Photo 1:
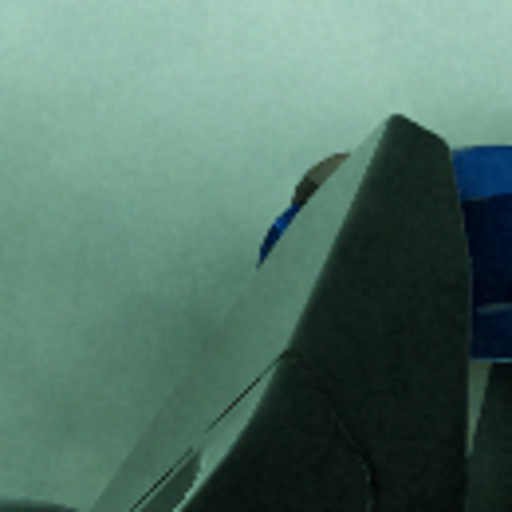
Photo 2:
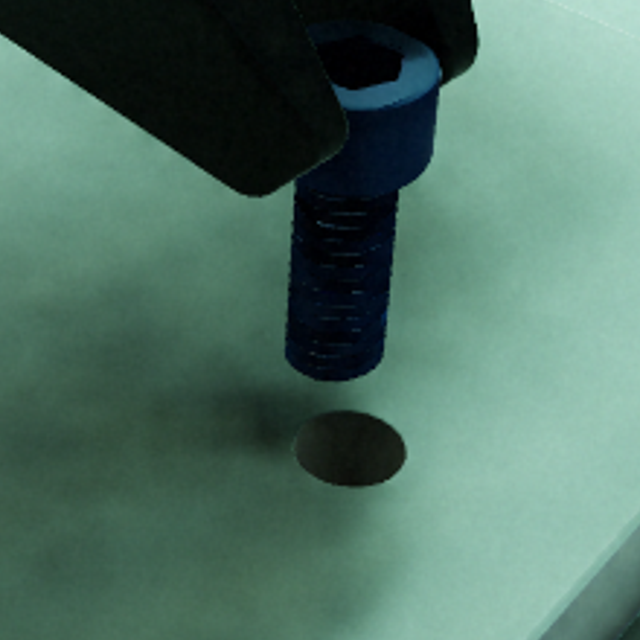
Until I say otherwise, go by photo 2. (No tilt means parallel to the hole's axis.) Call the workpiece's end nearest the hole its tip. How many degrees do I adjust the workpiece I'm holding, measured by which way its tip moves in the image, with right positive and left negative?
-1.9°
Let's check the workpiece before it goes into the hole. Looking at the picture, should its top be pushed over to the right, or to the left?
Right
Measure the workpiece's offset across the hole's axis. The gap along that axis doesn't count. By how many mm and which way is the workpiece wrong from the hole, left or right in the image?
2.2 mm left
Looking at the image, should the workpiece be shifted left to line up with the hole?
No
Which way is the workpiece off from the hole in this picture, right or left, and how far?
Left, 2.2 mm
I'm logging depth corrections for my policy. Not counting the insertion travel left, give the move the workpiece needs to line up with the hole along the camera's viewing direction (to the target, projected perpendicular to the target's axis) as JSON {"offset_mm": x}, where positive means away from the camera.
{"offset_mm": -5.5}
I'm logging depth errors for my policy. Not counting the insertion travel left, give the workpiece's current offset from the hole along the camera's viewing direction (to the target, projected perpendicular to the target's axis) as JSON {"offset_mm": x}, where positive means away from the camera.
{"offset_mm": 5.5}
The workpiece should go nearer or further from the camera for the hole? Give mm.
Nearer, 5.5 mm.
